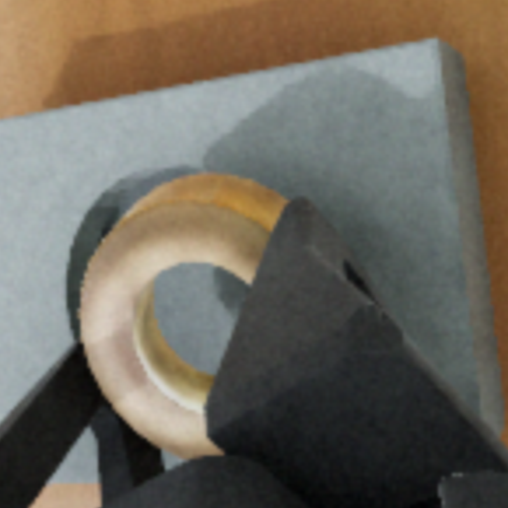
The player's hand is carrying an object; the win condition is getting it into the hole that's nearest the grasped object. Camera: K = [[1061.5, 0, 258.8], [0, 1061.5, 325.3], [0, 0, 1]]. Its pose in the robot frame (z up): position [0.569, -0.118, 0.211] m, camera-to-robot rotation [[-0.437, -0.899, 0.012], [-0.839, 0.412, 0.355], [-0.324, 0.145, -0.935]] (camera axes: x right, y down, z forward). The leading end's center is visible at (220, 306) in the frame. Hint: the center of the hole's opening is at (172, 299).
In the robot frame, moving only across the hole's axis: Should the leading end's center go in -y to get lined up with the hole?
no

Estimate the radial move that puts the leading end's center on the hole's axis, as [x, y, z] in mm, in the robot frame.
[5.8, 12.4, 0.0]

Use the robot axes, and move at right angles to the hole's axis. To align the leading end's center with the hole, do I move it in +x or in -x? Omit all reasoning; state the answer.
+x

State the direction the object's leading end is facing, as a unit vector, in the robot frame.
[0.27, 0.02, -0.96]

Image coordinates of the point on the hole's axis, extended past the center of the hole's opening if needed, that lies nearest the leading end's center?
(148, 306)

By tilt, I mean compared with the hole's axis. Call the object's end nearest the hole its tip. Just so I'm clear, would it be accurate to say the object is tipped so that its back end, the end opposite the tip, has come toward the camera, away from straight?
Yes

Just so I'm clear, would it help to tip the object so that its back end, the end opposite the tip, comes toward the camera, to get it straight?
No

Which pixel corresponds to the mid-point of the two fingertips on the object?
(209, 292)

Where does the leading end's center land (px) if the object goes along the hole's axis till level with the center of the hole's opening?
(241, 299)

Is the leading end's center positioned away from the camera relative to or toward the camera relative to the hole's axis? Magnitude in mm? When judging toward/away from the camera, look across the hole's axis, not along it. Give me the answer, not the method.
toward, 13.1 mm

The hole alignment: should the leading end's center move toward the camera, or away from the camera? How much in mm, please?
away, 13.1 mm

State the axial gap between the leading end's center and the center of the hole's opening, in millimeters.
10.7 mm

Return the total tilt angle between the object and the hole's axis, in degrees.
16 degrees
